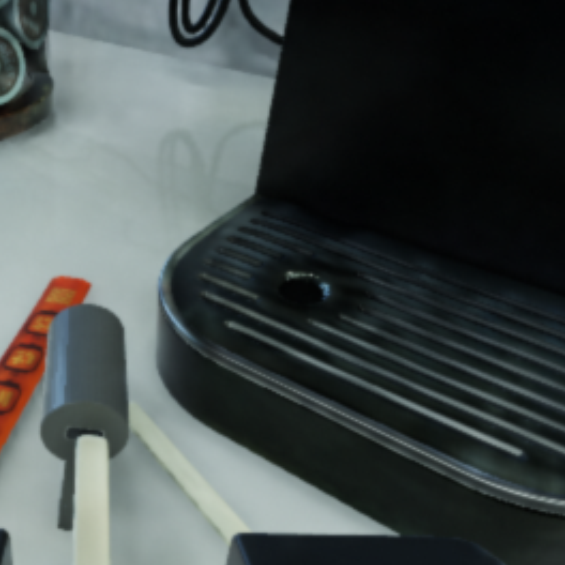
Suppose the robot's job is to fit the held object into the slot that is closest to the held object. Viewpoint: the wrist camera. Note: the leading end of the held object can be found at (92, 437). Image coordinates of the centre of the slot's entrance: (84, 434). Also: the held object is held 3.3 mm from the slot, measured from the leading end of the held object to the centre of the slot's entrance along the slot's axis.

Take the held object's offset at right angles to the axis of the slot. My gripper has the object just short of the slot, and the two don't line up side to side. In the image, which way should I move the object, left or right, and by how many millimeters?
Left, 2 mm
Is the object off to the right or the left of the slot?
It's off to the right.
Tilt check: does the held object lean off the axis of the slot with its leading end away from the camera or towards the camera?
Towards
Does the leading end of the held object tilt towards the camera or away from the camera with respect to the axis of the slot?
Towards
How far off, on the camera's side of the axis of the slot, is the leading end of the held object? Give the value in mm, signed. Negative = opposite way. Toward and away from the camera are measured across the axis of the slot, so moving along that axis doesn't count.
2
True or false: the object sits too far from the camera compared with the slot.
False
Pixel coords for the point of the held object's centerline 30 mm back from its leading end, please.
(91, 526)
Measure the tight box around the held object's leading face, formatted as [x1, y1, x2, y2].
[76, 432, 107, 442]
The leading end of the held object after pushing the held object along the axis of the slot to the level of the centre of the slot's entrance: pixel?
(92, 429)
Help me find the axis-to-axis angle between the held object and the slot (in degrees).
5.7°
